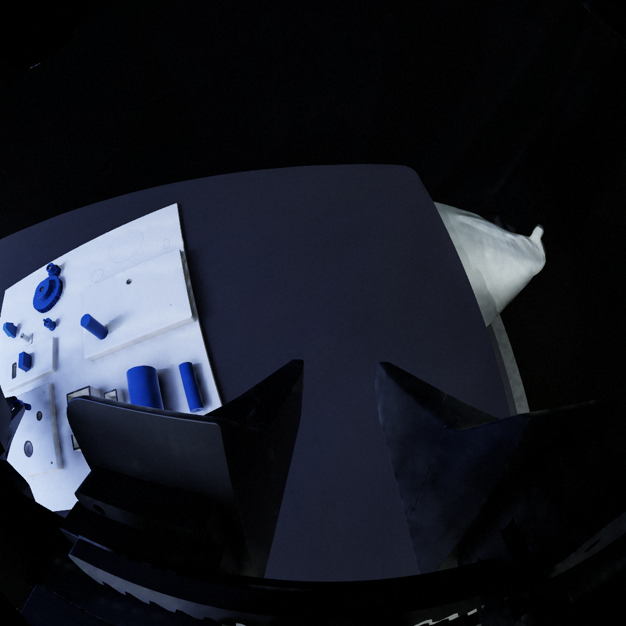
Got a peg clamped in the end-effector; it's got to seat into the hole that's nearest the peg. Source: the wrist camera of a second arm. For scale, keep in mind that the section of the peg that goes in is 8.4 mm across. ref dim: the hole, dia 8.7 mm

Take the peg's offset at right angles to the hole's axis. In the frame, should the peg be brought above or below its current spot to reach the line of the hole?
Below
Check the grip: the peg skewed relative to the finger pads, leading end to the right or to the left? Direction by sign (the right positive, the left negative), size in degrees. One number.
0
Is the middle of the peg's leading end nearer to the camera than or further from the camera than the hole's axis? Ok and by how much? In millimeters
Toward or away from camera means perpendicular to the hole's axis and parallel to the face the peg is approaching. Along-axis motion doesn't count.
6.3 mm further
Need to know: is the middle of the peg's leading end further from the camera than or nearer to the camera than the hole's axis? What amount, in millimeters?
6.3 mm further
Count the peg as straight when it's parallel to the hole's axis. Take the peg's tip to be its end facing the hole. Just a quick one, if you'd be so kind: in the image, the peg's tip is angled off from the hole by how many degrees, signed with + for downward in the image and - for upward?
-4°
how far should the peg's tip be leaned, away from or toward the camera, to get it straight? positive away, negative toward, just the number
-17°
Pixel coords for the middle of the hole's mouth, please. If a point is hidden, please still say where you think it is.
[39, 415]
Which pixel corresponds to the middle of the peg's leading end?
[29, 407]
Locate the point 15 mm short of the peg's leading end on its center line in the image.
[22, 405]
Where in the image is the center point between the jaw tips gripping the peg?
[19, 403]
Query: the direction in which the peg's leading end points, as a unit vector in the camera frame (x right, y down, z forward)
[-0.30, 0.37, 0.88]
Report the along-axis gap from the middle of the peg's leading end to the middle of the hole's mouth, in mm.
15.3
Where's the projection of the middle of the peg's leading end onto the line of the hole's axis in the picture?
[30, 413]
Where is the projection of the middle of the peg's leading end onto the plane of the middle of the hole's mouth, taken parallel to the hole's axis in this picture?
[37, 410]
